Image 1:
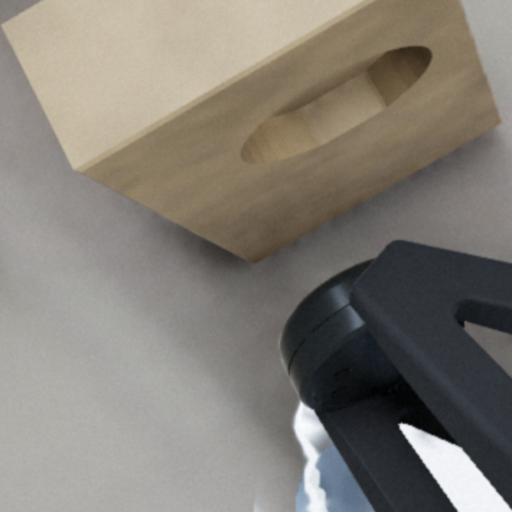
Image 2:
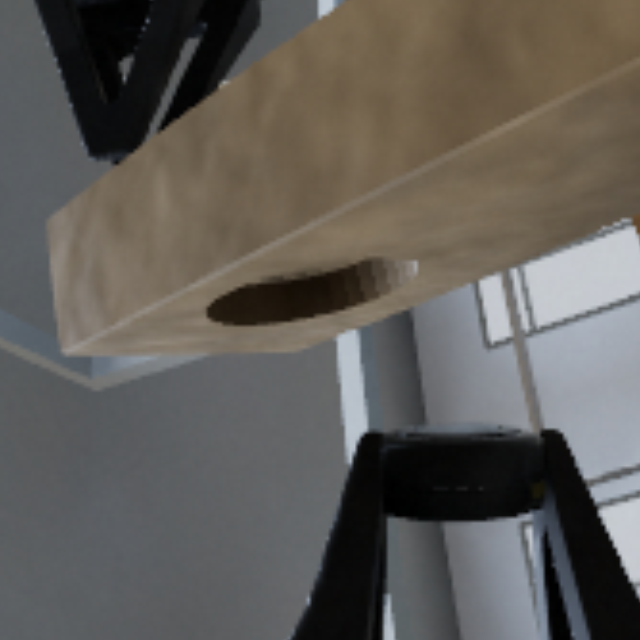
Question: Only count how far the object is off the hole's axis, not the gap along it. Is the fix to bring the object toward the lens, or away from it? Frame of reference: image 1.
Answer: Toward the lens, 11.8 mm.

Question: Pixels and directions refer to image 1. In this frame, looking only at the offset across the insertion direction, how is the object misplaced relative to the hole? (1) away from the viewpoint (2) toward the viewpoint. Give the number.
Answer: 1

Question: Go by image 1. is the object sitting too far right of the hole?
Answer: no

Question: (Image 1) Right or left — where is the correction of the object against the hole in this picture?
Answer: Right

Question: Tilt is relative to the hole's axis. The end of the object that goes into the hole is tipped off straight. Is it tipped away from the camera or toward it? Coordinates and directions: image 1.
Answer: away

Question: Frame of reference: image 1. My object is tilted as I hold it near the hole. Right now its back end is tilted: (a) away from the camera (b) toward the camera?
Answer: b
